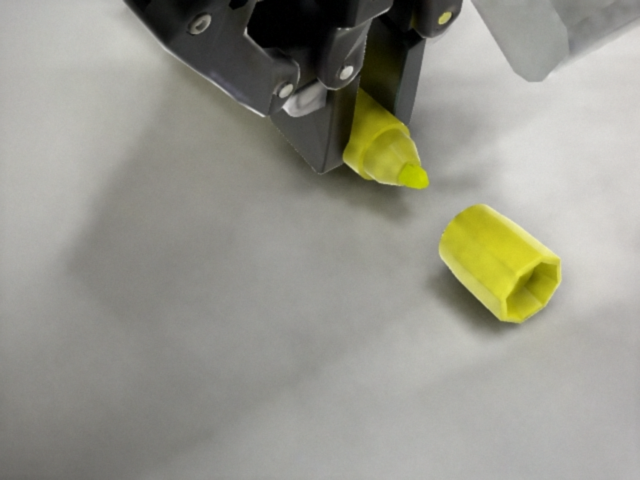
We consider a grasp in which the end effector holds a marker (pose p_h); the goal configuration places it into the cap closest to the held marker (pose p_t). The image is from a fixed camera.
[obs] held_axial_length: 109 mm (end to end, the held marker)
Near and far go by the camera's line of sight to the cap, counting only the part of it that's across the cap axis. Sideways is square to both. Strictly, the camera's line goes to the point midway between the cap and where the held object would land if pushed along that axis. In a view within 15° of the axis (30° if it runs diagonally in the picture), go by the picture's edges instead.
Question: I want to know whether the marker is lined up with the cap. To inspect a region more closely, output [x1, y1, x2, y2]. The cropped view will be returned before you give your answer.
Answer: [360, 60, 600, 300]
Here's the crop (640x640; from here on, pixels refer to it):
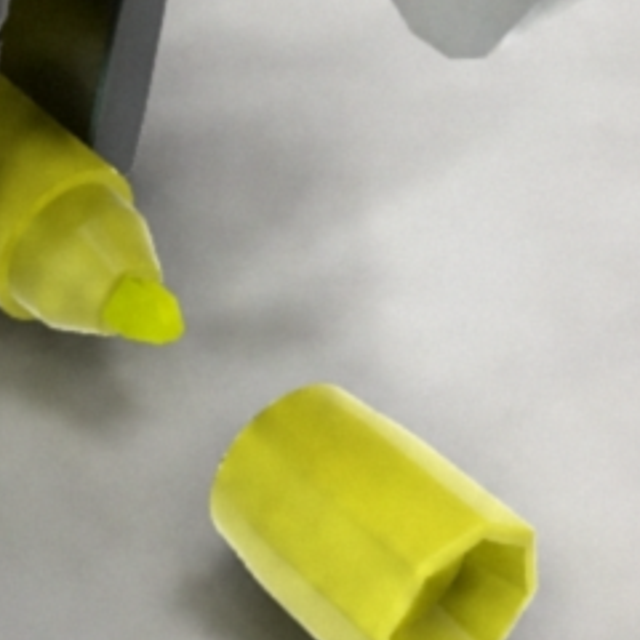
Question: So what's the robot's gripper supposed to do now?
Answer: It's lined up and straight, so push it straight in.
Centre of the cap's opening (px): [281, 460]
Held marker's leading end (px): [176, 341]
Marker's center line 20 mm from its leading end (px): [32, 219]
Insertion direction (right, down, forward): [0.60, 0.56, -0.57]
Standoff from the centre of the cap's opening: 17 mm
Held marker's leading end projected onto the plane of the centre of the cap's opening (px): [298, 447]
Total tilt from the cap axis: 2°
